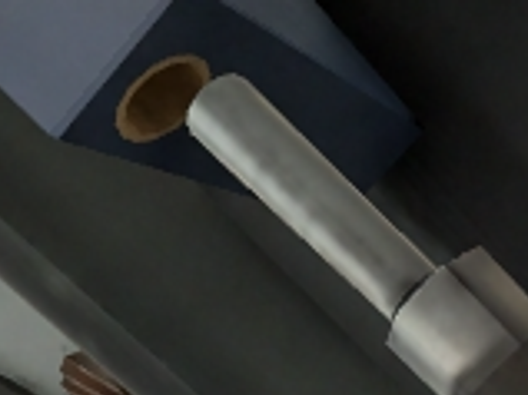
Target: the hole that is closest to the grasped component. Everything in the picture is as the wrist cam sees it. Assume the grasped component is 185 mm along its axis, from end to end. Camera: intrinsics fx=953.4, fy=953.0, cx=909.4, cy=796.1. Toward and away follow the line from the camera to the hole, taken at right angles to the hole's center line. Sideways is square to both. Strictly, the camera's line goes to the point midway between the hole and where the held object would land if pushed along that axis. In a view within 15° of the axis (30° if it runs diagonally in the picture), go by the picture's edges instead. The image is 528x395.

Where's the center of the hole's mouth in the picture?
(164, 99)
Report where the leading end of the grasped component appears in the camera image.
(212, 100)
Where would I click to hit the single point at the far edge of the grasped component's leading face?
(226, 115)
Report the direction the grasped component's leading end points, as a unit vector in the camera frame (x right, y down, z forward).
[-0.64, -0.66, -0.40]
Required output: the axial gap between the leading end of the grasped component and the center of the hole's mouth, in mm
4.3 mm
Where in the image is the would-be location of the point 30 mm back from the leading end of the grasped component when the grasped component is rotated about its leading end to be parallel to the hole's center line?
(456, 357)
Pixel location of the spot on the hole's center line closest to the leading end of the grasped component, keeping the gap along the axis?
(202, 138)
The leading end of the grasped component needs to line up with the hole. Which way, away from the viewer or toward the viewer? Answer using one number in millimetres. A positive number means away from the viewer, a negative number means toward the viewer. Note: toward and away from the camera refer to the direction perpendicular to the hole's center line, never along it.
4.1
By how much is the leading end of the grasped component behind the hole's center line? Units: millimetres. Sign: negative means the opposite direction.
-4.1
